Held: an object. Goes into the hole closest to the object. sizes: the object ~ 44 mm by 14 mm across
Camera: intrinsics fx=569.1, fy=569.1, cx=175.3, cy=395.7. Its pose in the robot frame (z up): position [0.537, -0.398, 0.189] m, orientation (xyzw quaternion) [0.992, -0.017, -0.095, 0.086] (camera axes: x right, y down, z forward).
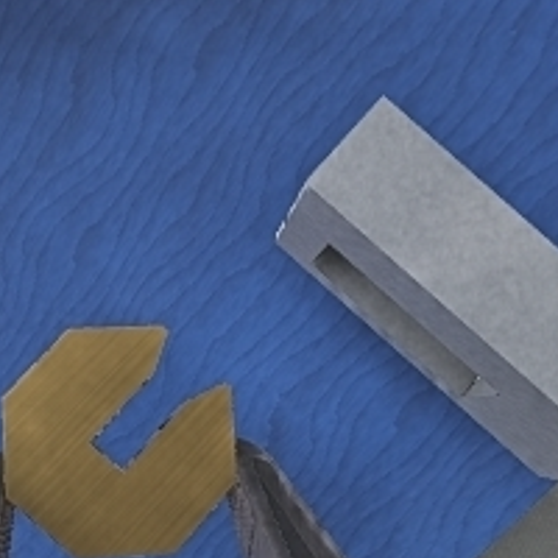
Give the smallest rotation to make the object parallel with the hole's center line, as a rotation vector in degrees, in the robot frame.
[4, -4, 0]

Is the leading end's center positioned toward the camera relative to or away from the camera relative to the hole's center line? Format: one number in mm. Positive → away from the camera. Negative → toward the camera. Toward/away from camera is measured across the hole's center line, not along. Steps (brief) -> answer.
Leading end at x=192, y=361, hole at x=399, y=324
Gap along the axis ≈ 35.2 mm
Pushed straight in, it lands at x=304, y=237
Its miss has a component of 6.2 px toward the camera
Scale that way ≈ 1.83 px/mm
Offset = 6.2 / 1.83 = 3.4 mm
So: -3.4

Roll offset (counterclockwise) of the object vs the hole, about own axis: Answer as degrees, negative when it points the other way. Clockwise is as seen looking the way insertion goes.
-3

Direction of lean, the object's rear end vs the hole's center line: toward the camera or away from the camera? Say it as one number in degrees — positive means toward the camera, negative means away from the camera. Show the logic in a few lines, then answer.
If it were straight, the object would be seen about 85° from end-on
It's seen about 78° from end-on
Its rear end leans 85 - 78 = 7° toward the camera, so its leading end points away from the camera
So: 7

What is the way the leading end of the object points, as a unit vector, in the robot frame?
[0.64, 0.67, -0.38]

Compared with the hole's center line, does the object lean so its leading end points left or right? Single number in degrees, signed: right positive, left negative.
-1

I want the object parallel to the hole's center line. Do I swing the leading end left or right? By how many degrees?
1° right

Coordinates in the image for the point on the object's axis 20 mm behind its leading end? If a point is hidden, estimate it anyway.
x=127, y=433

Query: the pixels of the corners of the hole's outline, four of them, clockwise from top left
x=328, y=242, x=500, y=395, x=461, y=397, x=310, y=263

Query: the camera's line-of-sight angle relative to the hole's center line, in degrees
69

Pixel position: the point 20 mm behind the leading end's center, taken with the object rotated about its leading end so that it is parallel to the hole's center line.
x=127, y=433
